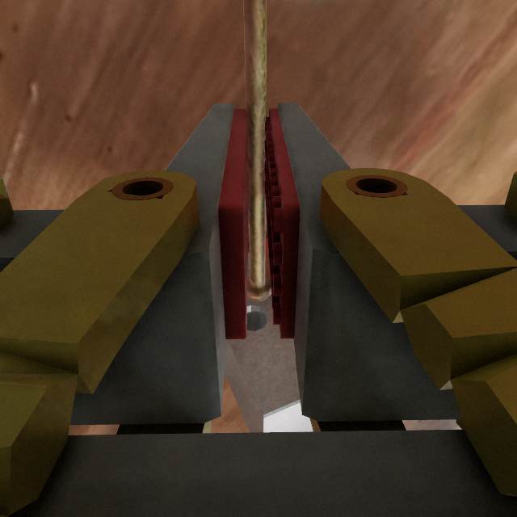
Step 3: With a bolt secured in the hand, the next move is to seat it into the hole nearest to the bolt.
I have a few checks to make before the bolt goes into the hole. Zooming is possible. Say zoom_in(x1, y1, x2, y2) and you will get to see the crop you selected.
zoom_in(180, 220, 340, 380)
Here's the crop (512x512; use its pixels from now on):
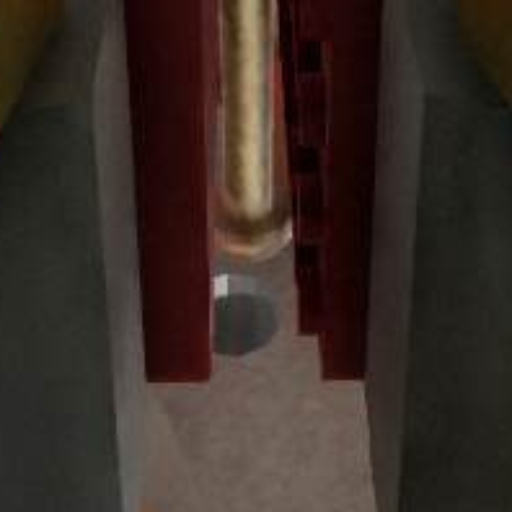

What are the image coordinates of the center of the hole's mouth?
(231, 314)

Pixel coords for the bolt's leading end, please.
(248, 234)

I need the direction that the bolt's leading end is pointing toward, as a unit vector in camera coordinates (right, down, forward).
[0.01, 0.75, 0.66]

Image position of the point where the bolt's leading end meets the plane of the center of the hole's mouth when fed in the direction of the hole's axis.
(248, 309)

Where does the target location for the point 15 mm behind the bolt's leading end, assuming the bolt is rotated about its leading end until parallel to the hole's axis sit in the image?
(249, 127)

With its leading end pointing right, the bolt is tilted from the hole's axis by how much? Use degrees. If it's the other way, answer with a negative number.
0.6

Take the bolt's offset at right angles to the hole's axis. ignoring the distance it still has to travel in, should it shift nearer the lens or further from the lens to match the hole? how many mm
nearer the lens, 1 mm

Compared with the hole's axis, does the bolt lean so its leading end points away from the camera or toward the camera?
Toward

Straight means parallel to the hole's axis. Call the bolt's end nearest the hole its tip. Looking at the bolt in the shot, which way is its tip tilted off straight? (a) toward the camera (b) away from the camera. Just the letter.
a
